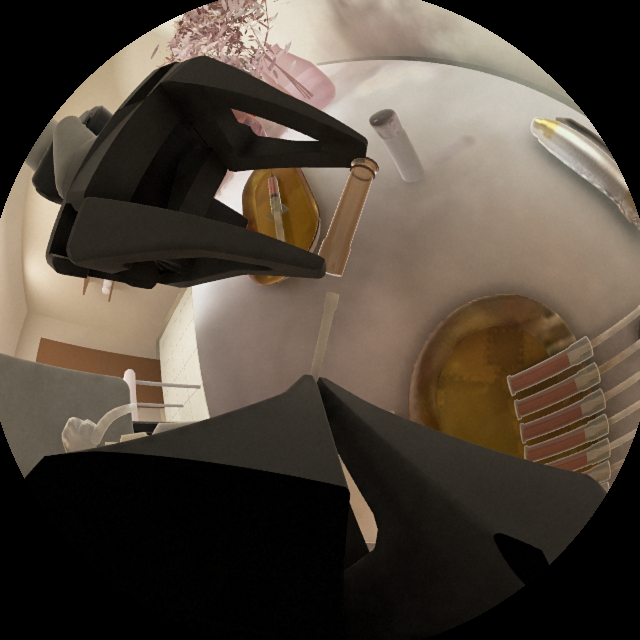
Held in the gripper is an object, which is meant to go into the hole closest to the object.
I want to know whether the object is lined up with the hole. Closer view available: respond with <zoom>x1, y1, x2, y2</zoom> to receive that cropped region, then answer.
<zoom>260, 240, 390, 370</zoom>
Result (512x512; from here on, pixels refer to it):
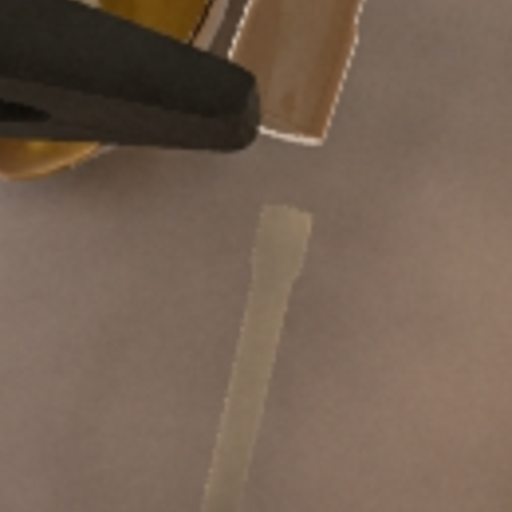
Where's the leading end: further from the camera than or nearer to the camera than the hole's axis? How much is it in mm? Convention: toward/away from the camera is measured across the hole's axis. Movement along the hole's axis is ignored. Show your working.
Leading end at (288,206), hole at (267,121)
Gap along the axis ≈ 5.7 mm
Pushed straight in, it lands at (308,140)
Its miss has a component of 6.3 px further from the camera
Scale that way ≈ 1.97 px/mm
Offset = 6.3 / 1.97 = 3.2 mm
Answer: 3.2 mm further
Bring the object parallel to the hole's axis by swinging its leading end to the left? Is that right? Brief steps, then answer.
Leading end at (288,206)
20 mm back along its center line: (236,441)
If it were straight, that would be at (218,441)
The difference has a component of 17.2 px to the right
At about 12.04 px/mm, that's 17.2 / 12.04 = 1.4 mm
Its back end leans asin(1.4 / 20) = 4° that way, so its leading end points to the left
Answer: no
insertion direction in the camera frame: [0.29, -0.96, -0.05]
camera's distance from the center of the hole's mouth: 7.1 cm
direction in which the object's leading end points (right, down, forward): [0.21, -0.97, -0.13]
